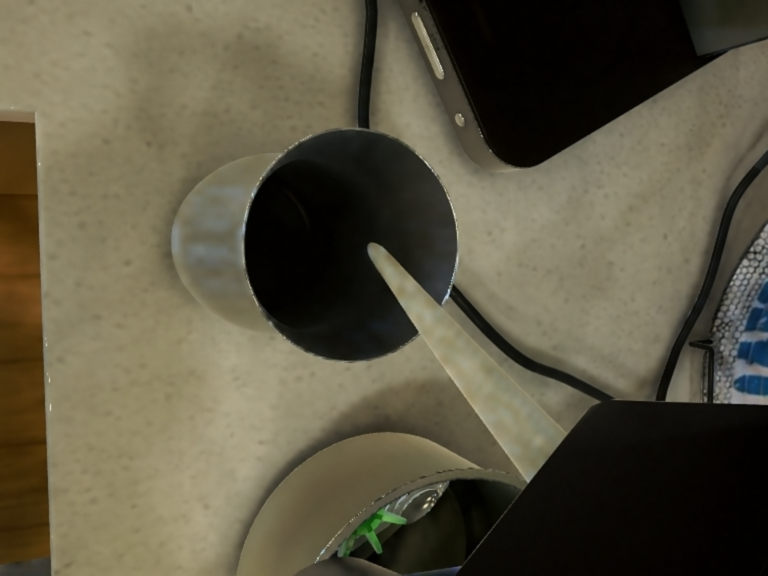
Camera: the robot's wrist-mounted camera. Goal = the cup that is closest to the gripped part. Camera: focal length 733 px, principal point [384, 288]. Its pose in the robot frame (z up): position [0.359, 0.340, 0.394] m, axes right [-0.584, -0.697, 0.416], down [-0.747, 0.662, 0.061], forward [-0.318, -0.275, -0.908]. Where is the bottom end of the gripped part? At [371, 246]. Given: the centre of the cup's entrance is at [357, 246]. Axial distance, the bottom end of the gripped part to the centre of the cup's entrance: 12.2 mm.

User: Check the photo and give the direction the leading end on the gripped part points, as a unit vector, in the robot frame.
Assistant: [-0.09, -0.30, -0.95]
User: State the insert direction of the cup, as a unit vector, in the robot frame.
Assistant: [0.00, 0.00, -1.00]
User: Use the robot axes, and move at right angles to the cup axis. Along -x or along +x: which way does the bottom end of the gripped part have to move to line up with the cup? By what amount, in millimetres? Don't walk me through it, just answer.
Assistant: -x, 0.2 mm
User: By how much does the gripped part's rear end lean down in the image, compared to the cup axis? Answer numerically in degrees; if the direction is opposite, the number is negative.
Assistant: 8
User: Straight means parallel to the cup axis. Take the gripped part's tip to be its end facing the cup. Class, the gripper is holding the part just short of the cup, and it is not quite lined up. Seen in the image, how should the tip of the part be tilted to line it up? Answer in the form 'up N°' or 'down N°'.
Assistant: down 8°
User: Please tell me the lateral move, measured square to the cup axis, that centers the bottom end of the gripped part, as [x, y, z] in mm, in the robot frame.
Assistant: [-0.2, -0.1, 0.0]
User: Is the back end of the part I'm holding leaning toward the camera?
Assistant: Yes.
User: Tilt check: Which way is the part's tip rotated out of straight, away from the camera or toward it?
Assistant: The tip is rotated 17° away from the camera.
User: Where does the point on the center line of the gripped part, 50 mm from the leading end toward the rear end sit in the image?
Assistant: [393, 271]
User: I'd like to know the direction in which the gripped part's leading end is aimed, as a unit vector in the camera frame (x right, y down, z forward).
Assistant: [-0.13, -0.19, 0.97]
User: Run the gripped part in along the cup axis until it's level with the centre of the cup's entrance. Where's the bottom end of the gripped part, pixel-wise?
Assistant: [357, 245]
